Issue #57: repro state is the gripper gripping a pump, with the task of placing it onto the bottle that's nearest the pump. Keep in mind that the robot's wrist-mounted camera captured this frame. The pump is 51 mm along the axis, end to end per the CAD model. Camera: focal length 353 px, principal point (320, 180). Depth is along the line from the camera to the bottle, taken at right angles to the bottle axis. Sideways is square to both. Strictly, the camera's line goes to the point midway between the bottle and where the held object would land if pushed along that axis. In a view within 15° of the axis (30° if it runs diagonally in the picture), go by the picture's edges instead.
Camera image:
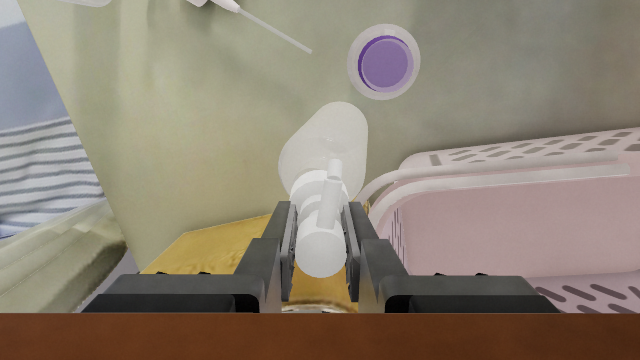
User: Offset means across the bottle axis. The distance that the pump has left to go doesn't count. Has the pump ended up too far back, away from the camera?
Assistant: Yes
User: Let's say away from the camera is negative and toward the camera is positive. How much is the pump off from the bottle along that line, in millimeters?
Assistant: -0.9 mm
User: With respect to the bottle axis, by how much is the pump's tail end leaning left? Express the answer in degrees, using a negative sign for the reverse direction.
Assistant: -7
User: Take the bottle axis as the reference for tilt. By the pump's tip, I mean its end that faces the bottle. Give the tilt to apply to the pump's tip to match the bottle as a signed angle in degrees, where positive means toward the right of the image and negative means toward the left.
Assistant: +7°
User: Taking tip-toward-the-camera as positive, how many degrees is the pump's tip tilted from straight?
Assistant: -7 degrees
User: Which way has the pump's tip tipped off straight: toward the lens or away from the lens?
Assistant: Away from the lens, by 7°.
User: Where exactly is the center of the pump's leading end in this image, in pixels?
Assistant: (318, 197)
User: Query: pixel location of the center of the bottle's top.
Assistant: (317, 178)
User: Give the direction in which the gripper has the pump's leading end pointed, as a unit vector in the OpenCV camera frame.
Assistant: [-0.02, -0.26, 0.96]
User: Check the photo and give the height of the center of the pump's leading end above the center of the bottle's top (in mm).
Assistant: 18.2 mm
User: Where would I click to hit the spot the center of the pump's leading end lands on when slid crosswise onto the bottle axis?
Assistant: (311, 192)
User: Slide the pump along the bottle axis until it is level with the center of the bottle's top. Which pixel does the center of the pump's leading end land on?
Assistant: (324, 183)
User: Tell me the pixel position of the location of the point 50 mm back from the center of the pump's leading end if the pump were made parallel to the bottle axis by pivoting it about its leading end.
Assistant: (295, 259)
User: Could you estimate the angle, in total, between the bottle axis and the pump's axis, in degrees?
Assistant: 10 degrees
